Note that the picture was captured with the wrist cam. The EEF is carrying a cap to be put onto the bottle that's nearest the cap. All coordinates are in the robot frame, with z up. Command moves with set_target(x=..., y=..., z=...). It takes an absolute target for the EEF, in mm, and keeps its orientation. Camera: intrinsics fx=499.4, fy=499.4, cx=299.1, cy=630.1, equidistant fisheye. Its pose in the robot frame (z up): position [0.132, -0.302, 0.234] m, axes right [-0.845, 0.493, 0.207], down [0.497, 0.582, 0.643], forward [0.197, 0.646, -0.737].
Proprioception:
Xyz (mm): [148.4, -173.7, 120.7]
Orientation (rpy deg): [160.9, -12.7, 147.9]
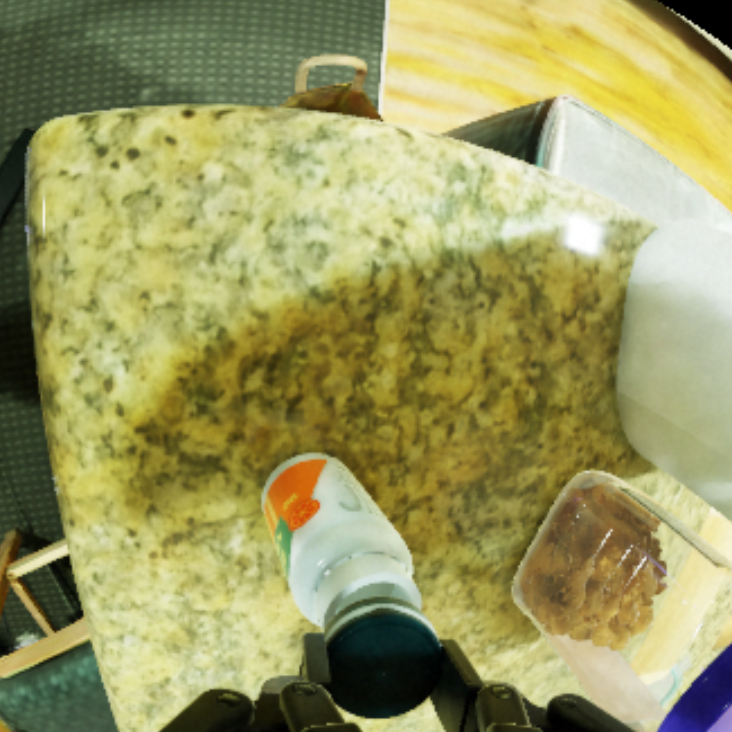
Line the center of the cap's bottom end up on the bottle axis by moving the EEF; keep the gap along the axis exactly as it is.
set_target(x=144.8, y=-172.6, z=120.7)
